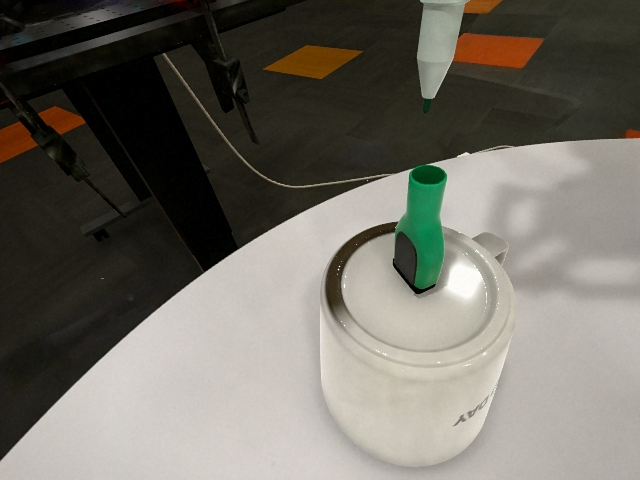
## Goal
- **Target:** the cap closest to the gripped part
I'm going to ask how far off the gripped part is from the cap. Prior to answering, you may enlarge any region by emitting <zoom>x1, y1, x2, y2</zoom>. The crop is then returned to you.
<zoom>300, 0, 540, 240</zoom>
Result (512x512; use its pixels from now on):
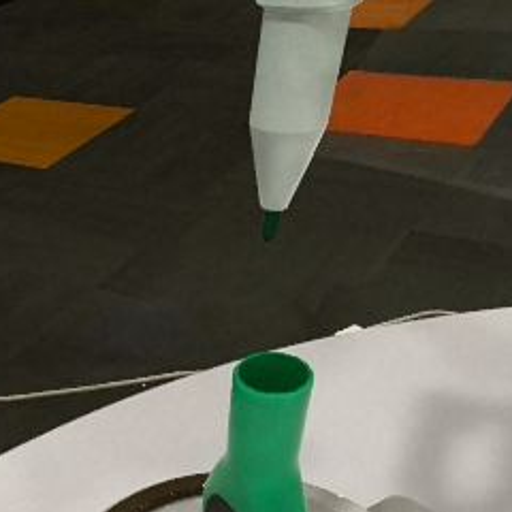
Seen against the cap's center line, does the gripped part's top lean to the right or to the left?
right
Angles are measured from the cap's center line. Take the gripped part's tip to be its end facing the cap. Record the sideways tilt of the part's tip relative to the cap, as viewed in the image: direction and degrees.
Left, 3°
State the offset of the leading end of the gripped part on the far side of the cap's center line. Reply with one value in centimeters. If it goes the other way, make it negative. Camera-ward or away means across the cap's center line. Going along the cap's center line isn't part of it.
0.2
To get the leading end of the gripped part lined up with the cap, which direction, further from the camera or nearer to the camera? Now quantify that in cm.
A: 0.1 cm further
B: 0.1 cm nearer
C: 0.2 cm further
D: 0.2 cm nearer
D
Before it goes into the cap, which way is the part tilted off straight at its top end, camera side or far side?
Far side
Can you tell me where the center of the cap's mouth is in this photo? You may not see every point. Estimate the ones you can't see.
x=273, y=372
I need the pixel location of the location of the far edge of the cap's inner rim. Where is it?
x=275, y=353
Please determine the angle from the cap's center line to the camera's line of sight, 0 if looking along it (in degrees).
55°
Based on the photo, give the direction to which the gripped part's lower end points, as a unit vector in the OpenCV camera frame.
[0.05, 0.74, 0.68]
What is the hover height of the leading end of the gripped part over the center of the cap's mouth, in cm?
1.7 cm
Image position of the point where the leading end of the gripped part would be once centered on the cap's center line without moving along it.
x=289, y=257
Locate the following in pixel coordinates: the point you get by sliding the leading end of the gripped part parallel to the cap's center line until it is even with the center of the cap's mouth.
x=253, y=362
